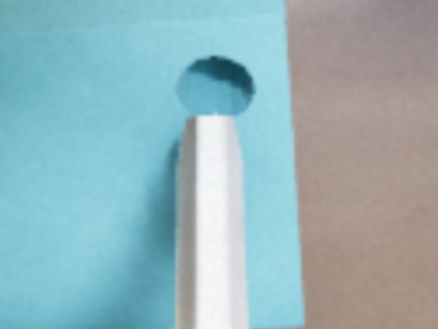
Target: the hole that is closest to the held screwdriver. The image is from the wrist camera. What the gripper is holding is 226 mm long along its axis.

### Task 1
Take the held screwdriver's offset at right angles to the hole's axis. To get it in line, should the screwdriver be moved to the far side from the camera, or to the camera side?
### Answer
To the camera side, 3.8 mm.
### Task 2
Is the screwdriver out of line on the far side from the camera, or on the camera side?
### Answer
On the far side from the camera, 3.8 mm.
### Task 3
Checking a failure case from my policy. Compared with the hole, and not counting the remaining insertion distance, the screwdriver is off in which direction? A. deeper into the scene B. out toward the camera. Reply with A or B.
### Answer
A
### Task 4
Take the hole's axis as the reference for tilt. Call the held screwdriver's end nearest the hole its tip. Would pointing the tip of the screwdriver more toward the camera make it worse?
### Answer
No
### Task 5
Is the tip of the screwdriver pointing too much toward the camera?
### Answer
No
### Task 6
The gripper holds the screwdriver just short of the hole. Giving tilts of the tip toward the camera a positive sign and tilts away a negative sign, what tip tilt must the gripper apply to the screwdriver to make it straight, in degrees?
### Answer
+1.9°
